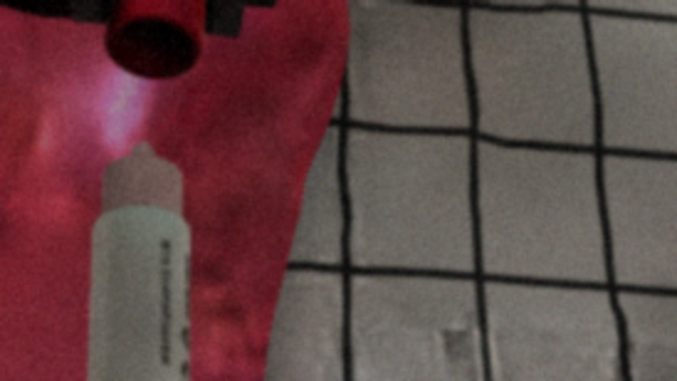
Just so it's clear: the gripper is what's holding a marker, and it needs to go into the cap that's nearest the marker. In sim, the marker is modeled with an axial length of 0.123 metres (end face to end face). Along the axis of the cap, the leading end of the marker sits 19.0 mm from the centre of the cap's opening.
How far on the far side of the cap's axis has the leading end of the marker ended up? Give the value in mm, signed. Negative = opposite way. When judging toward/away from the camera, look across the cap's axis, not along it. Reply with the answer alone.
-0.6
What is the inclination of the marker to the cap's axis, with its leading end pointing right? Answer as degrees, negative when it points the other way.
-5
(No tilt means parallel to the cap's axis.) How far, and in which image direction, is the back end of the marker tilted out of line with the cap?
5° to the right
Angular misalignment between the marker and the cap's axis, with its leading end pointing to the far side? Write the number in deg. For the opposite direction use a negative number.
-1
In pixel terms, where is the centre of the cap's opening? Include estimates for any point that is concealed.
[153, 49]
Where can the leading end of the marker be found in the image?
[142, 143]
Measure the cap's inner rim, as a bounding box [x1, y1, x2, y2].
[111, 19, 195, 77]
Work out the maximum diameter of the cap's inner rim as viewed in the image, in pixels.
84 px
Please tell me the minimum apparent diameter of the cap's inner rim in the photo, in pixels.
56 px
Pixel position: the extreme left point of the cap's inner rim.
[111, 43]
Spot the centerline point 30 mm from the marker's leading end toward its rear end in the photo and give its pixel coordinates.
[139, 315]
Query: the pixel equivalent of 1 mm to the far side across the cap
4.1
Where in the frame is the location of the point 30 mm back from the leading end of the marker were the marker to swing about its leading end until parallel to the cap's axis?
[123, 312]
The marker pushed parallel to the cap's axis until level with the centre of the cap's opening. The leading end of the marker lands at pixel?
[154, 47]
